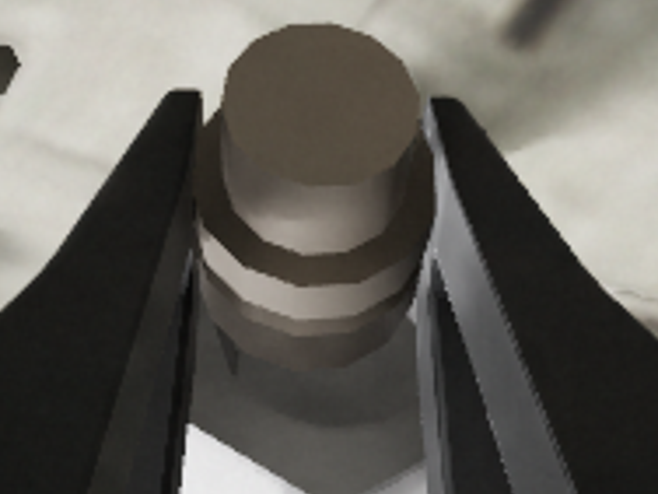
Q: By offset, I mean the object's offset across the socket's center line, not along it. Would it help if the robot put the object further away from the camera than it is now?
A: No

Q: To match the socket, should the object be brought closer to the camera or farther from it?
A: Closer

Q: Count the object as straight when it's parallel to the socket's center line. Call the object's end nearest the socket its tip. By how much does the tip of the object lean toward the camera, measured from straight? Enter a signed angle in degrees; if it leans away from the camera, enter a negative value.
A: -6°

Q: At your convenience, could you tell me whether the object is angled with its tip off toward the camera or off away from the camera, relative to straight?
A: Away

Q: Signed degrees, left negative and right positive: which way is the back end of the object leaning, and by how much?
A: +5°

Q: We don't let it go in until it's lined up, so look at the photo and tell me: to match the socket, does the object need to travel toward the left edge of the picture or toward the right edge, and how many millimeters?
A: Toward the right edge, 3 mm
